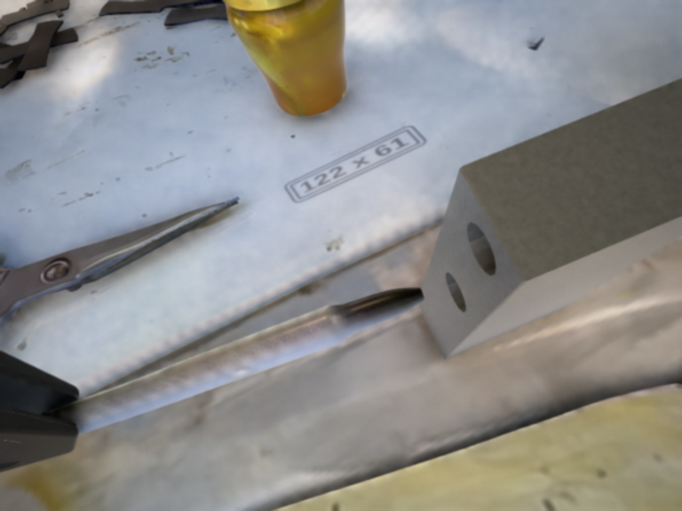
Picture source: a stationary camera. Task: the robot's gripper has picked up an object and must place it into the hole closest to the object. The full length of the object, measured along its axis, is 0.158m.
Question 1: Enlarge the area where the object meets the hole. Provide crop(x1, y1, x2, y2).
crop(250, 180, 490, 420)
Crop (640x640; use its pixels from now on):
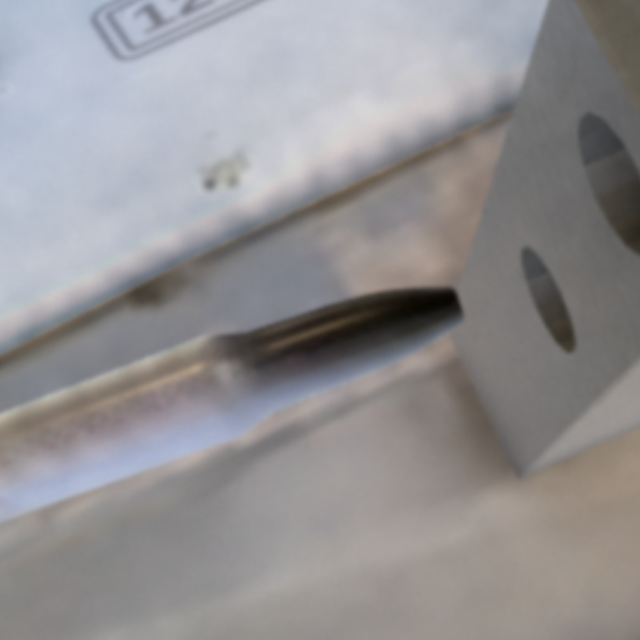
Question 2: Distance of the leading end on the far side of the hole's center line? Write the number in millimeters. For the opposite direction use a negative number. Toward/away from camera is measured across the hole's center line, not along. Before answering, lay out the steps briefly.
Leading end at x=460, y=303, hole at x=547, y=299
Gap along the axis ≈ 8.4 mm
Pushed straight in, it lands at x=541, y=269
Its miss has a component of 6.8 px to the near side
Scale that way ≈ 2.58 px/mm
Offset = 6.8 / 2.58 = 2.6 mm
So: -2.6
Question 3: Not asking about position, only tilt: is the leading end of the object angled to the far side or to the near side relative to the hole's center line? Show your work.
If it were straight, the object would be seen about 80° from end-on
It's seen about 84° from end-on
Its tail end leans 84 - 80 = 4° to the far side, so its leading end points to the near side
So: near side
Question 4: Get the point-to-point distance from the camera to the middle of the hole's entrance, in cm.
12.9 cm
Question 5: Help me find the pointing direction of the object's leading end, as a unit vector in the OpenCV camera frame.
[0.94, -0.33, -0.02]
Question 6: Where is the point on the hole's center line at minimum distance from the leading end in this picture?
x=468, y=332
